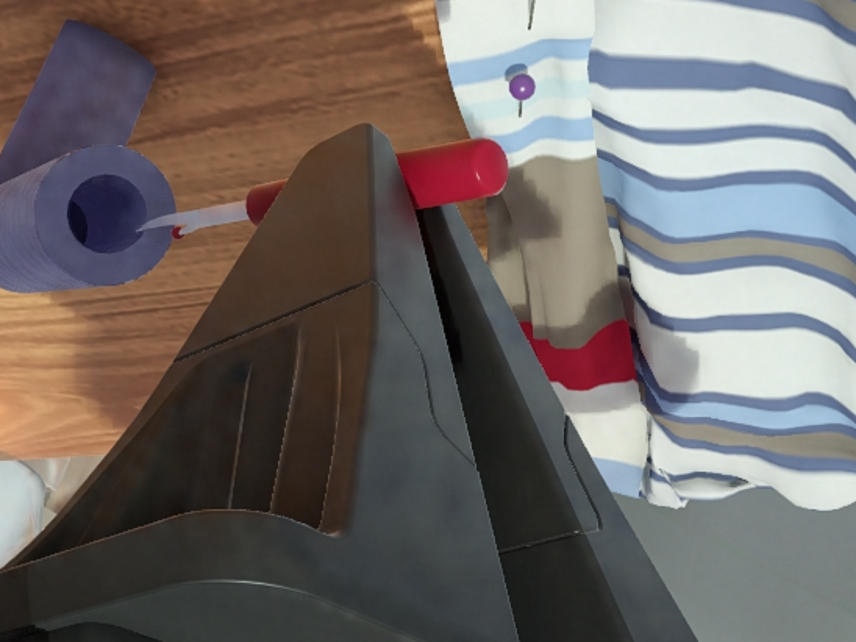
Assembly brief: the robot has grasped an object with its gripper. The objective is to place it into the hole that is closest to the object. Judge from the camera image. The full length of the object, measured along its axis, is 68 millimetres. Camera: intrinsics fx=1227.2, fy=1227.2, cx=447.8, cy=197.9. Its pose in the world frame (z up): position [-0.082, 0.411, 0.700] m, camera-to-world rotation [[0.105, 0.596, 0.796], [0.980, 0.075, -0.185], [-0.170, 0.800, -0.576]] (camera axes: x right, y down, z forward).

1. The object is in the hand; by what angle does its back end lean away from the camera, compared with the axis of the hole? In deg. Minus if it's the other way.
18.2
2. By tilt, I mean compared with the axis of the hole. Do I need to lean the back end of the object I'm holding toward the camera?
Yes.
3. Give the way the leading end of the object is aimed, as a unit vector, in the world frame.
[0.51, -0.85, -0.14]
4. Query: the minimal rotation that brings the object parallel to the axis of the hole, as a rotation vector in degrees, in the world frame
[11, 4, 14]
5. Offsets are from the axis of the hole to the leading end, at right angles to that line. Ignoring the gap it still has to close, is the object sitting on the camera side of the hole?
No
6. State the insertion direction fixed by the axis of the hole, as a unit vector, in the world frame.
[0.68, -0.66, -0.33]
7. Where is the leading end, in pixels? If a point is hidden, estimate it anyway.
(135, 229)
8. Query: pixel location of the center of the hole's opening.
(108, 214)
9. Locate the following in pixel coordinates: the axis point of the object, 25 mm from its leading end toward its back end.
(244, 209)
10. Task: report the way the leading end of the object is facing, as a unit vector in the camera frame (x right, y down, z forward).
[-0.75, 0.12, 0.65]
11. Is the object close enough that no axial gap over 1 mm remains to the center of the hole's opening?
Yes
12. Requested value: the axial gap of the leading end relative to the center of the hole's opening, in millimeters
0.7
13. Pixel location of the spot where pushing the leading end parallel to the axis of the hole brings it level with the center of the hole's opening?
(133, 229)
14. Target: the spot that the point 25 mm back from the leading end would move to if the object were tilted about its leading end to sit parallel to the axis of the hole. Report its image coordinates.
(192, 216)
